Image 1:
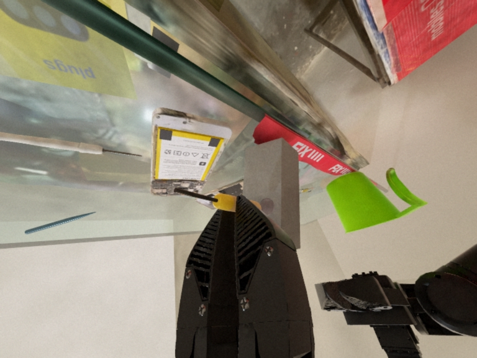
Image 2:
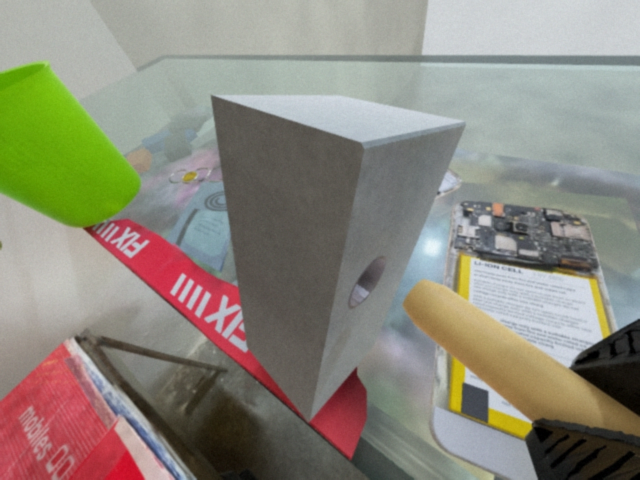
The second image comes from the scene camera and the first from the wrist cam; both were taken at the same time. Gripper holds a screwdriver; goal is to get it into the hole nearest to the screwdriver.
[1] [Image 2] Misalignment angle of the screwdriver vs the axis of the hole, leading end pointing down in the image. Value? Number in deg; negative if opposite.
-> -5
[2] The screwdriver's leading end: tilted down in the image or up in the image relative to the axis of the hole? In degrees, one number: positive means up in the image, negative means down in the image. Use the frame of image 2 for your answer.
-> 5
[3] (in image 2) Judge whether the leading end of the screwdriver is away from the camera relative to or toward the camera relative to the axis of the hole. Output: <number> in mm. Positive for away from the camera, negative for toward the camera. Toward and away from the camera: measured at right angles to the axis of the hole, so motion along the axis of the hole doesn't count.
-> 0.9
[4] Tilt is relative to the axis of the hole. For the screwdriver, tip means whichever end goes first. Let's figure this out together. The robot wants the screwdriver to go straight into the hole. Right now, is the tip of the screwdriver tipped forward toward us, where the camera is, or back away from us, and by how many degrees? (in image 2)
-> Back away from us, 6 degrees.
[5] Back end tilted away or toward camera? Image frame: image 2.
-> toward
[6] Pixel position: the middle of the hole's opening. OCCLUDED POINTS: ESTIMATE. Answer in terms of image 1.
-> [266, 206]
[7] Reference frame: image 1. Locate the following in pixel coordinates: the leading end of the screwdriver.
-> [256, 208]
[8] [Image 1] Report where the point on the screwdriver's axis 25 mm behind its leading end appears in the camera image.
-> [244, 205]
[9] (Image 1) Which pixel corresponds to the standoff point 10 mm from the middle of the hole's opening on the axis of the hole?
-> [261, 205]
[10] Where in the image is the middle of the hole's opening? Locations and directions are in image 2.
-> [368, 282]
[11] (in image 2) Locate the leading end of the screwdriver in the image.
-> [414, 293]
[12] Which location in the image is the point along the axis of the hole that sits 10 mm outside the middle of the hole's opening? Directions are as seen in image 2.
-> [397, 302]
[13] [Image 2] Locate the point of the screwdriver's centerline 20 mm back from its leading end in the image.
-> [488, 348]
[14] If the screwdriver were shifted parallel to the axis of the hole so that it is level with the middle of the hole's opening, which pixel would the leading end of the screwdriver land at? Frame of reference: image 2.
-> [377, 270]
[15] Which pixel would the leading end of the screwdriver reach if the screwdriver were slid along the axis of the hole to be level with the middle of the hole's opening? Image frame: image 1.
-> [263, 209]
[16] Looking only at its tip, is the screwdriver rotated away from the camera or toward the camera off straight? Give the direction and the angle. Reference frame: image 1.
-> Away from the camera, 8°
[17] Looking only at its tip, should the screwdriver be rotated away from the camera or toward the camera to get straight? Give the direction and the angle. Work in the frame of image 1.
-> Toward the camera, 8°
